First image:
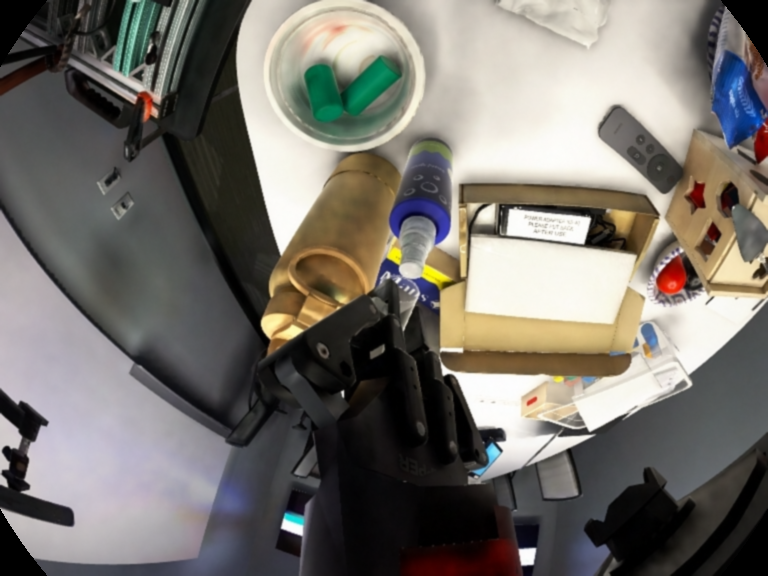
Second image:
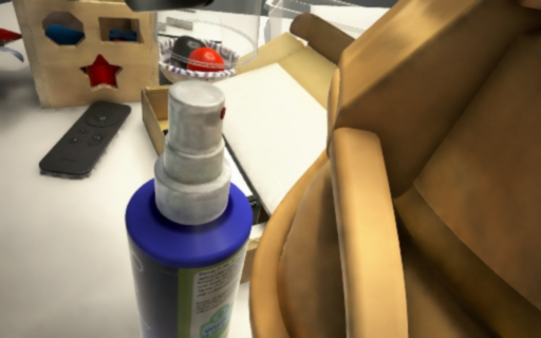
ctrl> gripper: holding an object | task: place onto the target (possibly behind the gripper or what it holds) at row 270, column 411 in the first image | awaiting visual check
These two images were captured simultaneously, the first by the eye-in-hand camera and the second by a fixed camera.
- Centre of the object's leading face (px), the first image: [399, 289]
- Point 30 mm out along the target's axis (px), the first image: [404, 304]
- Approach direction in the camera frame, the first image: [0.20, -0.75, 0.63]
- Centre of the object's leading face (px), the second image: [207, 43]
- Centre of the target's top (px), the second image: [197, 91]
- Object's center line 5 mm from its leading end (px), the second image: [208, 24]
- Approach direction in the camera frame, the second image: [-0.19, 0.77, 0.61]
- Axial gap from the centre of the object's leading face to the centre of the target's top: 17 mm
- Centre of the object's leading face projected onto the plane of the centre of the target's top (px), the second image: [203, 100]
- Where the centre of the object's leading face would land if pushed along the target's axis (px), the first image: [403, 270]

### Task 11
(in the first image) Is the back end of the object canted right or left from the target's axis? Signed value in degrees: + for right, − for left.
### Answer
-5

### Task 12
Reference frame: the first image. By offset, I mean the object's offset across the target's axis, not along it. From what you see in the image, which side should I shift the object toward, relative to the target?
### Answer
The right

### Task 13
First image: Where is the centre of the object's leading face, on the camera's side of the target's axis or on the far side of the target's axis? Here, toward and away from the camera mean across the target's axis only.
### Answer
Far side

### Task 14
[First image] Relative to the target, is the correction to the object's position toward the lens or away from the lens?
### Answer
Toward the lens
